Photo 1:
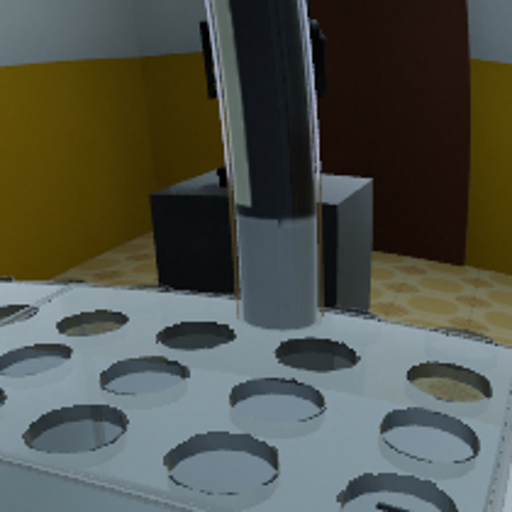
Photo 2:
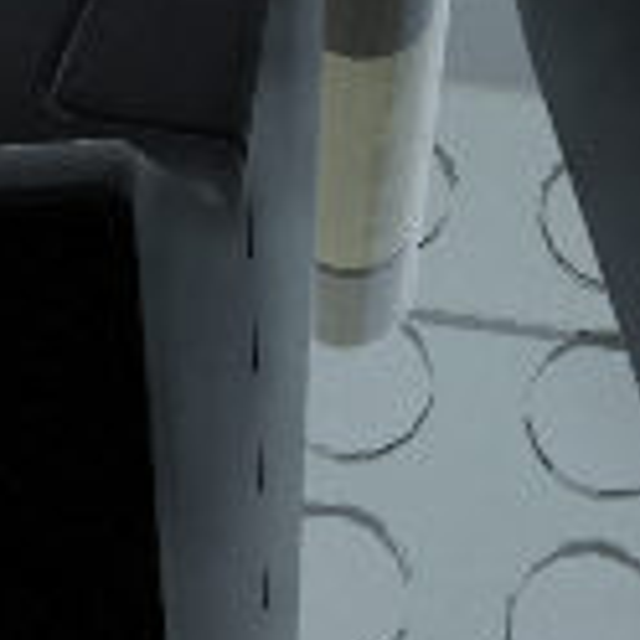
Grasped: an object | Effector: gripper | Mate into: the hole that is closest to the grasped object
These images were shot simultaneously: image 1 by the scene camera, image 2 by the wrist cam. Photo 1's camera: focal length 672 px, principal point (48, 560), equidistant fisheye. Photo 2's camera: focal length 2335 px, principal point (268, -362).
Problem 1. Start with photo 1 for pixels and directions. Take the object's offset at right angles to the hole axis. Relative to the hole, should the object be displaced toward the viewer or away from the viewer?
Away from the viewer
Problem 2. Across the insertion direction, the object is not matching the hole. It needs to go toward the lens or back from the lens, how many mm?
Back from the lens, 1.8 mm.
